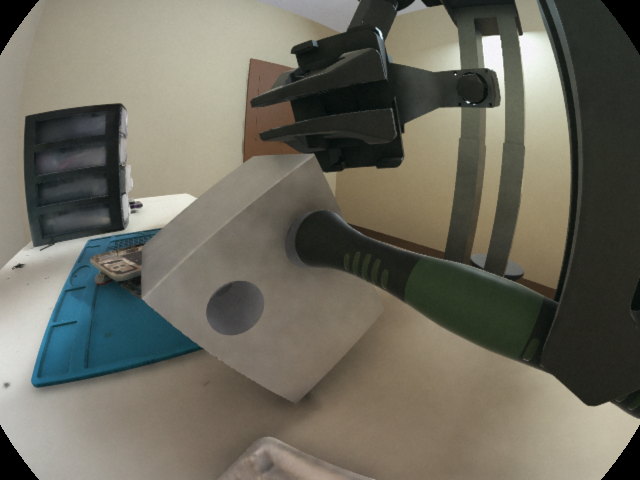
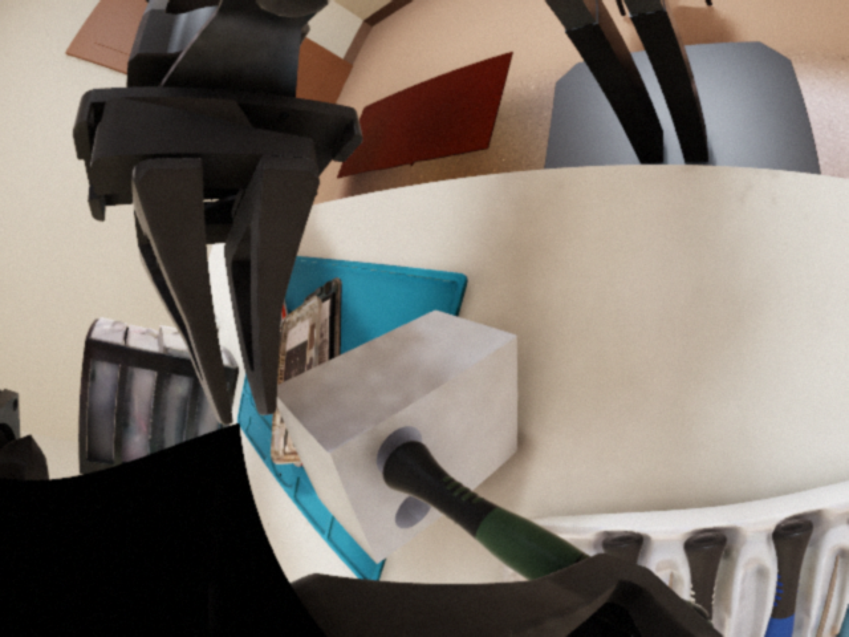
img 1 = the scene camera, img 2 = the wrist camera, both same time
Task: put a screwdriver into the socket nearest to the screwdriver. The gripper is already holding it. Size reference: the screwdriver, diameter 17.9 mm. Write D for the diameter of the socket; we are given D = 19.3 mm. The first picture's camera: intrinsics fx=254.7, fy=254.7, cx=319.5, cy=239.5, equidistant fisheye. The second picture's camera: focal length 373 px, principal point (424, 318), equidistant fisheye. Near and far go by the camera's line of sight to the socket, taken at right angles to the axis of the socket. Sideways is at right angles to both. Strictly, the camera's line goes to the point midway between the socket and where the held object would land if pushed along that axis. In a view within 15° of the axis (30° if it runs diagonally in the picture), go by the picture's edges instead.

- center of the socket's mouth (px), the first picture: (310, 240)
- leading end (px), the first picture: (315, 236)
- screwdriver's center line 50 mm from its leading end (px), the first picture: (472, 303)
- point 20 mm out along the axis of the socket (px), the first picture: (352, 259)
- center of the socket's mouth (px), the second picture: (400, 451)
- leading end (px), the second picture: (401, 462)
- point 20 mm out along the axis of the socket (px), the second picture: (441, 482)
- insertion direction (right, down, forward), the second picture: [-0.65, -0.22, 0.72]
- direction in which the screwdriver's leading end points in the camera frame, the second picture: [-0.66, -0.22, 0.72]
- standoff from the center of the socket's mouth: 4.4 mm
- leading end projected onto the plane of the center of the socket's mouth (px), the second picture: (393, 455)
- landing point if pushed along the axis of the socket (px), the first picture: (307, 233)

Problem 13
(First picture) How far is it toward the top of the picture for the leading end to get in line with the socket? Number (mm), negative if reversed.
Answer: -1.8

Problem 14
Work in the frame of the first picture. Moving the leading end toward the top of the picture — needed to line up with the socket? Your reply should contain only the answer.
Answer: no

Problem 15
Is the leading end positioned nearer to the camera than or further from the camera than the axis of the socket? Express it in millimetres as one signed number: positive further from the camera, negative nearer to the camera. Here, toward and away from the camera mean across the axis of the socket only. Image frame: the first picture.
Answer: -2.4
